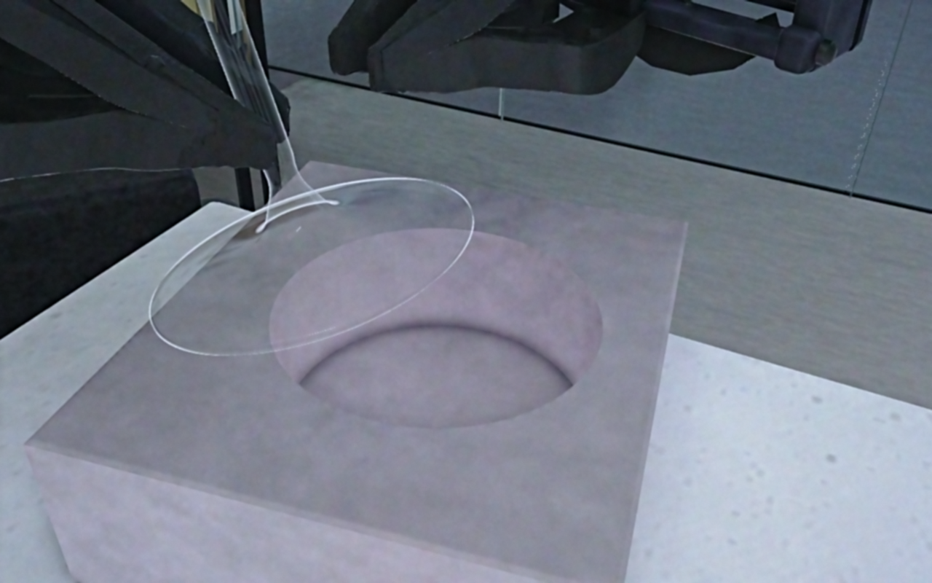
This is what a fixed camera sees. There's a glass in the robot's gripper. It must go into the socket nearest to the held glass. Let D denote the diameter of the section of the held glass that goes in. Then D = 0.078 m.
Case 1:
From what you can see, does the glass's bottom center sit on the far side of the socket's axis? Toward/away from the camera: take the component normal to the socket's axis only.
yes
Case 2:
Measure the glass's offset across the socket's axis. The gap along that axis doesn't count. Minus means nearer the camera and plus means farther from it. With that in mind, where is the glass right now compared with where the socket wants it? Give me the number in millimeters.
+9.0 mm
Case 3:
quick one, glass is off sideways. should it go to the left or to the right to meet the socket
to the right
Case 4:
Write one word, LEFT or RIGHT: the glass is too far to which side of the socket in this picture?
LEFT
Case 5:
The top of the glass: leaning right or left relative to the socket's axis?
left
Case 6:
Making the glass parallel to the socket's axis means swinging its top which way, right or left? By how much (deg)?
15° right
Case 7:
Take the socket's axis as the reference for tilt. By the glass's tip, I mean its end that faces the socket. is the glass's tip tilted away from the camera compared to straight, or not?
no
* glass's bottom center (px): (314, 260)
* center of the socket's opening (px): (437, 312)
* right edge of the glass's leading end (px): (473, 217)
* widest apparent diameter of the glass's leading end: 338 px
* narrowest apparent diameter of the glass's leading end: 142 px
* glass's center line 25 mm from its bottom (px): (278, 165)
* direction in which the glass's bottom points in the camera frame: [0.24, 0.83, 0.50]
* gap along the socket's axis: 10.2 mm
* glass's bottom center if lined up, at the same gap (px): (437, 277)
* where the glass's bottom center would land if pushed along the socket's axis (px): (317, 296)
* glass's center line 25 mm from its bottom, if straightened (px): (306, 165)
